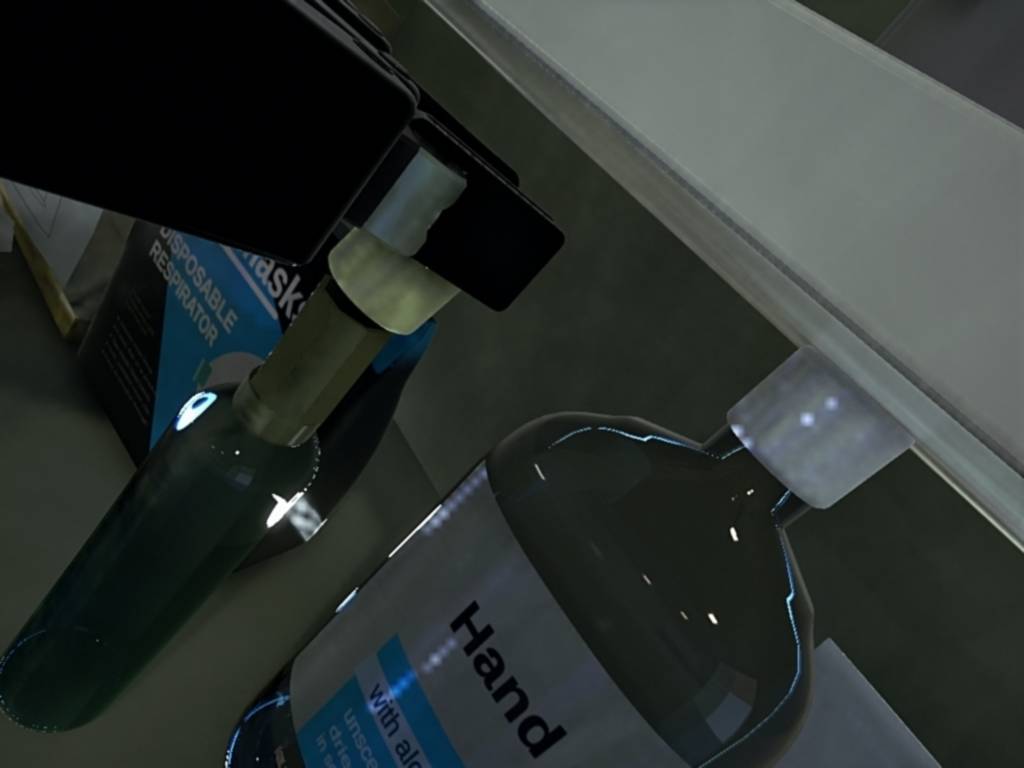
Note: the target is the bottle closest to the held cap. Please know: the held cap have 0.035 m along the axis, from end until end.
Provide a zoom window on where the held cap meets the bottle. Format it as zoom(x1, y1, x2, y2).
zoom(270, 200, 430, 360)
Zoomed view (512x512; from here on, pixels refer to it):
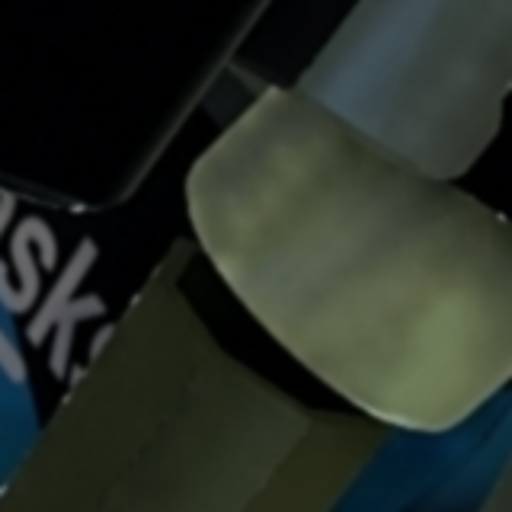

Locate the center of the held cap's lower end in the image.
(320, 304)

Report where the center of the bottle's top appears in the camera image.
(284, 333)

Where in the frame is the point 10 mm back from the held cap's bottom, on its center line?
(417, 209)

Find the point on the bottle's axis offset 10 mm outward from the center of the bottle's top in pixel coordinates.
(361, 229)

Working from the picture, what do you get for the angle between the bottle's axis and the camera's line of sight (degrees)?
66 deg

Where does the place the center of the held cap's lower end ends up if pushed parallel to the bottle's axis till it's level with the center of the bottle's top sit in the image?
(288, 347)

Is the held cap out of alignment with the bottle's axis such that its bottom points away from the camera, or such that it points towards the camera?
Towards

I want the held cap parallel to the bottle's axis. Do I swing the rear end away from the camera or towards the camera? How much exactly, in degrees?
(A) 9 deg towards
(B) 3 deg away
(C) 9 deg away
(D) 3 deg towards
D

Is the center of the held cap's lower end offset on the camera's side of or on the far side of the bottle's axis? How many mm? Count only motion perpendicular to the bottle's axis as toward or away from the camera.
Camera's side, 1.5 mm

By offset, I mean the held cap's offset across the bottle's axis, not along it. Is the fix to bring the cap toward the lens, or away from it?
Away from the lens, 1.5 mm.

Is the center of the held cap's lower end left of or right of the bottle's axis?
Right

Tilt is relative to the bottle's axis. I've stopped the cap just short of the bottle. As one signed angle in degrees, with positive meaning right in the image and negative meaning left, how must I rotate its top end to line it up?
-8°

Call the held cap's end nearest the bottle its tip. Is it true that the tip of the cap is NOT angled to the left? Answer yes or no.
no
